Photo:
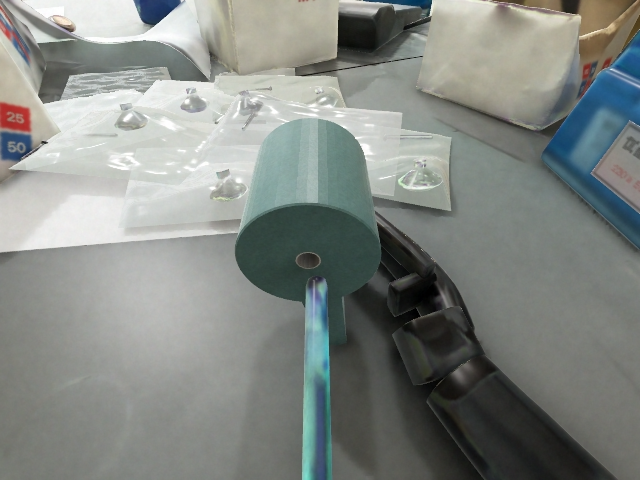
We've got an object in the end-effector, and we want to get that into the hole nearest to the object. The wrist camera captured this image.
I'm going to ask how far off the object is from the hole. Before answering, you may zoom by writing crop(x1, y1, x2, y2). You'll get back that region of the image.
crop(260, 220, 400, 360)
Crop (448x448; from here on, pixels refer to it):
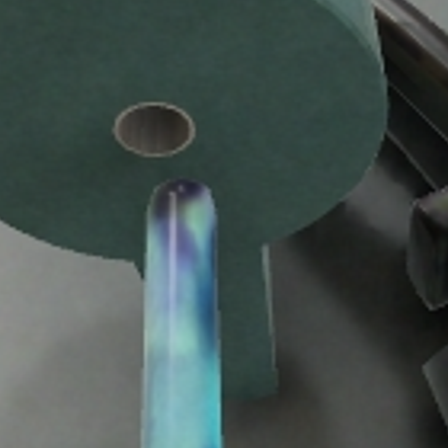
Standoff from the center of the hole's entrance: 9.1 mm

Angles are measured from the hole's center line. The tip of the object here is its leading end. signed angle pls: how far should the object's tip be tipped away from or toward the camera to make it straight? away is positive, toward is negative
+6°
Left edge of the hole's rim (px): (117, 129)
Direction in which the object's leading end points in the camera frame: [-0.01, -0.78, 0.63]
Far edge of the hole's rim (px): (154, 154)
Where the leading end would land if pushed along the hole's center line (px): (181, 128)
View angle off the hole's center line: 48°

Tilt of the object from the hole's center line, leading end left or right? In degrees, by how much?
1° left
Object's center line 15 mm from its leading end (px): (181, 323)
